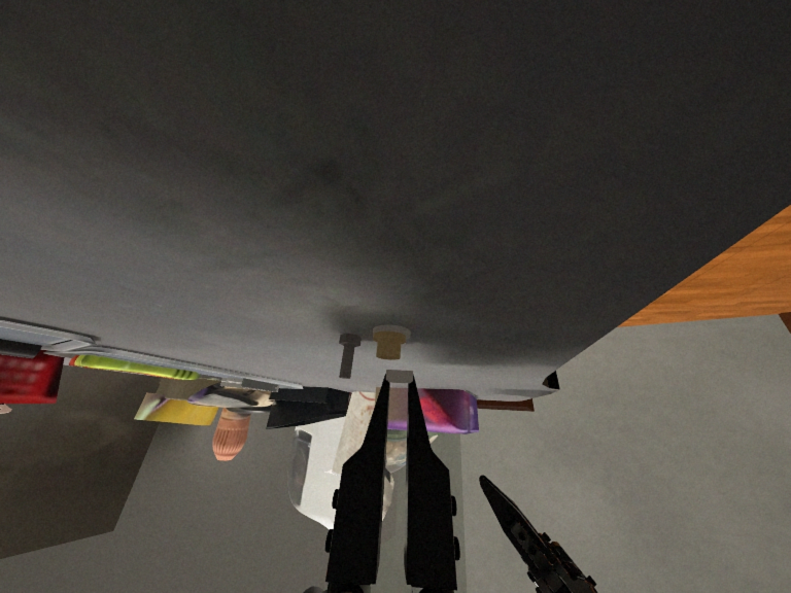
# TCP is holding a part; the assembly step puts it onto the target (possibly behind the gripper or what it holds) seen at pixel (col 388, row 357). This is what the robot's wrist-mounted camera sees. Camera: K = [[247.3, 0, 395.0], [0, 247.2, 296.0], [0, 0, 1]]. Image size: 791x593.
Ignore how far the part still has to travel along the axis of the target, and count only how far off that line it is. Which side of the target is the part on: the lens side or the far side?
the far side
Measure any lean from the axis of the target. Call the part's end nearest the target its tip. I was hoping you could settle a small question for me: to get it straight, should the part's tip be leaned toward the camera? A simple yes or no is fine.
No
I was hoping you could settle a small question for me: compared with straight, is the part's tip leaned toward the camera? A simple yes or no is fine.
Yes
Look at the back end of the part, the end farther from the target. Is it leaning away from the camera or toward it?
Away
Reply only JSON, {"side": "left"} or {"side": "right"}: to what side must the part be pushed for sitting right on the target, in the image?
{"side": "left"}
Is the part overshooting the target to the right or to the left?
right
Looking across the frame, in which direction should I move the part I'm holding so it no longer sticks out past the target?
To the left.
